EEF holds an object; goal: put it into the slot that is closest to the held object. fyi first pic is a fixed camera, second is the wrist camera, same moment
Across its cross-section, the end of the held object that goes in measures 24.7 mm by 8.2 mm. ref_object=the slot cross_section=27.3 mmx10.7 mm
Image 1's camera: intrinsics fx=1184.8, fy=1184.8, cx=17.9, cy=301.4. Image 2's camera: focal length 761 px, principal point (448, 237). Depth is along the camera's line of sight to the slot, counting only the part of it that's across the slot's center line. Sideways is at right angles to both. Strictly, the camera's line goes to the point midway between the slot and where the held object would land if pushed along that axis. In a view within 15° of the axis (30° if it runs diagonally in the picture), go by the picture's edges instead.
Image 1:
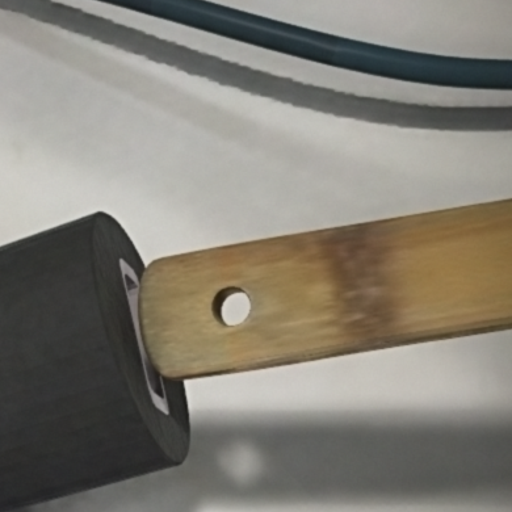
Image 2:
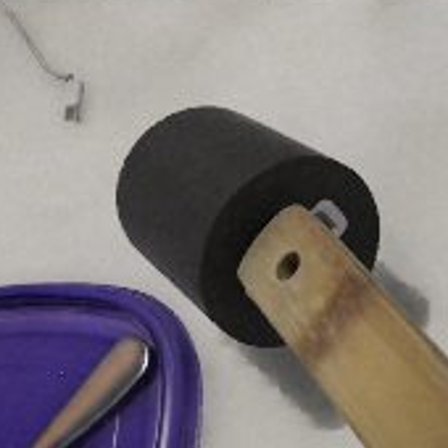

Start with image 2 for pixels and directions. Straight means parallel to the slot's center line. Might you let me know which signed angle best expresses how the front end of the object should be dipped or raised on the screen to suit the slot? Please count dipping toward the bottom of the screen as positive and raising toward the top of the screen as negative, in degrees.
+9°

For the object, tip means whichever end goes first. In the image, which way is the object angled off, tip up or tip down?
Tip up

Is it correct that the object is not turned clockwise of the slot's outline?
Yes

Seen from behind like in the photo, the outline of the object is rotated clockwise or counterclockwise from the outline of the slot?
counterclockwise

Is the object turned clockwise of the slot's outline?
No.

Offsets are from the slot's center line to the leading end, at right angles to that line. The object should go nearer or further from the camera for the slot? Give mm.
Further, 14 mm.

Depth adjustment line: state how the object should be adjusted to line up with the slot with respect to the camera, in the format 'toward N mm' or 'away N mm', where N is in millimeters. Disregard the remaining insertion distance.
away 14 mm
